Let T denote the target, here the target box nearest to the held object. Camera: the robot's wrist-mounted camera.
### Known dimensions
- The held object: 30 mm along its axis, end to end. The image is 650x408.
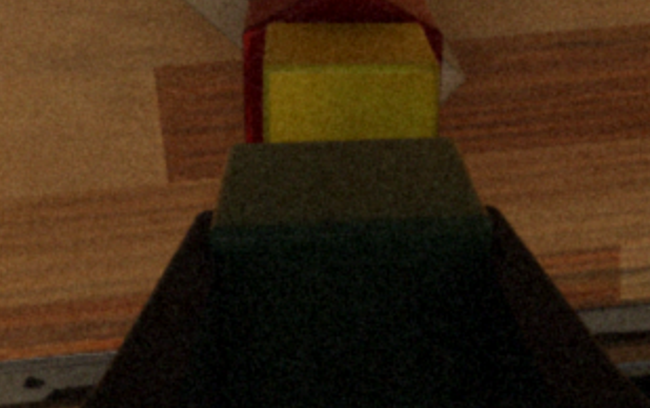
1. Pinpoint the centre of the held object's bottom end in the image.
(345, 243)
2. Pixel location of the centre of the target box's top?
(352, 152)
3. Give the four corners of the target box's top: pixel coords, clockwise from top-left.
(264, 65), (443, 66), (435, 234), (263, 235)
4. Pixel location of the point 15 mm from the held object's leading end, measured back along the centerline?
(349, 293)
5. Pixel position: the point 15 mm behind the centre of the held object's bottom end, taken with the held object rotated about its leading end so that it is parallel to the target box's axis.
(350, 299)
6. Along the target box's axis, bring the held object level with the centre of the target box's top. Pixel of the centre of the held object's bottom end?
(334, 142)
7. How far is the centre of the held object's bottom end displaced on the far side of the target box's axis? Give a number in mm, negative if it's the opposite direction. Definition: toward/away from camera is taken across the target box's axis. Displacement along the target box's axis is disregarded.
-2.1
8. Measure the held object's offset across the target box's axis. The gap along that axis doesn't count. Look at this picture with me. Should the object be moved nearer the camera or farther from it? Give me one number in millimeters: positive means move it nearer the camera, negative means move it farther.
-2.1 mm
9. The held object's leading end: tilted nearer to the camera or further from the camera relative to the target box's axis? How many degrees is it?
further, 3 degrees
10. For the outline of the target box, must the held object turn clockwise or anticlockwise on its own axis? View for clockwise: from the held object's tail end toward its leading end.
clockwise
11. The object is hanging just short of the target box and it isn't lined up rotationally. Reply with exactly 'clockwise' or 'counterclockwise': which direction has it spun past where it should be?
counterclockwise
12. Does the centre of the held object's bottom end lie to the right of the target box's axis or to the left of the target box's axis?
left
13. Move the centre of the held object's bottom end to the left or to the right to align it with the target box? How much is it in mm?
right, 2.8 mm
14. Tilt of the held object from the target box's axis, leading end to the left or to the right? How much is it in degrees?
0 degrees
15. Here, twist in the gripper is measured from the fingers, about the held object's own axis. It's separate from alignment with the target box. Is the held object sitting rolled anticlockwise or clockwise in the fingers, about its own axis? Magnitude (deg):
anticlockwise, 1 degree
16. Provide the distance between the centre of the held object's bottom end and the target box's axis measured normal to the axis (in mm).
3.5 mm
